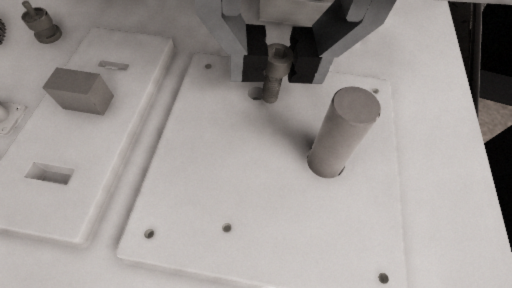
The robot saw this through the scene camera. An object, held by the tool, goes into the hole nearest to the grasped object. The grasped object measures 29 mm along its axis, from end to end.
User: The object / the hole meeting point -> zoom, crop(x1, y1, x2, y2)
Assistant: crop(220, 40, 320, 140)
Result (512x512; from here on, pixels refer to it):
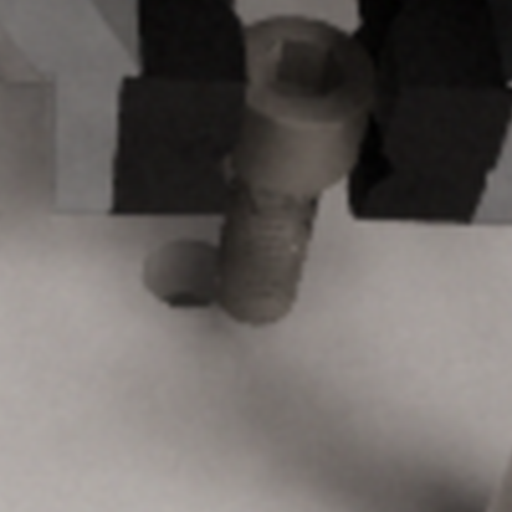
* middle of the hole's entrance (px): (186, 272)
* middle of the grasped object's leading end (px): (253, 294)
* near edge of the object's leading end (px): (251, 327)
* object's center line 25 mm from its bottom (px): (294, 100)
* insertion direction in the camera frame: [-0.02, 0.49, 0.87]
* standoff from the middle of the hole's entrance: 2.9 mm
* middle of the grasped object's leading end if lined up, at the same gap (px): (186, 253)
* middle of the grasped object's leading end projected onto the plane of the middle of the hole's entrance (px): (251, 313)
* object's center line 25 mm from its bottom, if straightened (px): (272, 103)

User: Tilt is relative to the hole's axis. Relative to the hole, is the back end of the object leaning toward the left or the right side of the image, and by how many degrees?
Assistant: Toward the right side, 4 degrees

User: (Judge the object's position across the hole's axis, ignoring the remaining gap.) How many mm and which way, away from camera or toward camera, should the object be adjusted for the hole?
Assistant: 4.6 mm away from the camera.

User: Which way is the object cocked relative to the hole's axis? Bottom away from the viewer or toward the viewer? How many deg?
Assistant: toward, 1 degree
